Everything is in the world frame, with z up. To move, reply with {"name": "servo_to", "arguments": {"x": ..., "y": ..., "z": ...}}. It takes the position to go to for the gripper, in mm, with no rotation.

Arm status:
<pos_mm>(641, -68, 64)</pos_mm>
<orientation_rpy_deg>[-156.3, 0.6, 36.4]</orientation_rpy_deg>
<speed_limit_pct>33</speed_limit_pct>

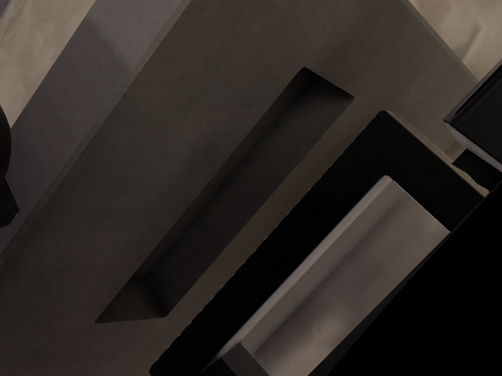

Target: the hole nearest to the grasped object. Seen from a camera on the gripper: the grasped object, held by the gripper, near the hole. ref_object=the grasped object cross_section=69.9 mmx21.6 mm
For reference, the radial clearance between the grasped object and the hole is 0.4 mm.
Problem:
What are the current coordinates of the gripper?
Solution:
(641, -68, 64)
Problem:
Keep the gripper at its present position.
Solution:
{"name": "servo_to", "arguments": {"x": 641, "y": -68, "z": 64}}
